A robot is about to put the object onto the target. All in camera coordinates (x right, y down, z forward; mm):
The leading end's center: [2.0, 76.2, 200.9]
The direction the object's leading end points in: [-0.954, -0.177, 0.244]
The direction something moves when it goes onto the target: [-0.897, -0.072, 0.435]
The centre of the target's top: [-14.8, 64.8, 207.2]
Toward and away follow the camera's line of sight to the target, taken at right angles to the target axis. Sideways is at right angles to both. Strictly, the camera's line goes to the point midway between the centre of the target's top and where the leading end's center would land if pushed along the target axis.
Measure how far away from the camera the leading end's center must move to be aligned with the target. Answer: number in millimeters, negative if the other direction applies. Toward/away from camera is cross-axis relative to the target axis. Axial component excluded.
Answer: -5

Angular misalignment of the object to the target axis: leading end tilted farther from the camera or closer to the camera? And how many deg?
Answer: 13° closer

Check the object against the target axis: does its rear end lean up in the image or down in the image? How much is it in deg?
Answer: 1° down

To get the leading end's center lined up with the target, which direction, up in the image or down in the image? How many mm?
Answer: 9 mm up
